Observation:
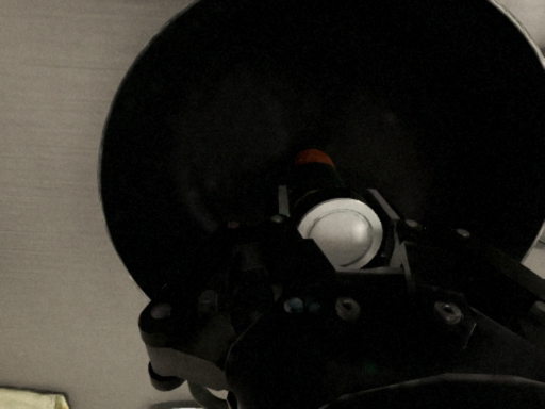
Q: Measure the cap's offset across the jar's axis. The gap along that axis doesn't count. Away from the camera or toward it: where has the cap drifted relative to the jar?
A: Toward it
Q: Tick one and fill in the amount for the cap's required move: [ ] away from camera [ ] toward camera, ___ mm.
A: Away from camera, 9.2 mm
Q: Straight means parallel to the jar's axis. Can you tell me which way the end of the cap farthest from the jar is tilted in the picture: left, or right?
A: Right
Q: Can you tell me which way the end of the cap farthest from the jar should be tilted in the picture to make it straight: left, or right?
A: Left
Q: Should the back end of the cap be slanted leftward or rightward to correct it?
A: It should be slanted leftward.
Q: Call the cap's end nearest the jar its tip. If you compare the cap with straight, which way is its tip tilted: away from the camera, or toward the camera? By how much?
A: Away from the camera, 3 degrees
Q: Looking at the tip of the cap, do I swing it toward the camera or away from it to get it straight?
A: Toward
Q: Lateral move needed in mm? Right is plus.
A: -4.2 mm
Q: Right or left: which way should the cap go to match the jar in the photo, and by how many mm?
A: Left, 4.2 mm
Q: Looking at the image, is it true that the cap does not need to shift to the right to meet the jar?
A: Yes
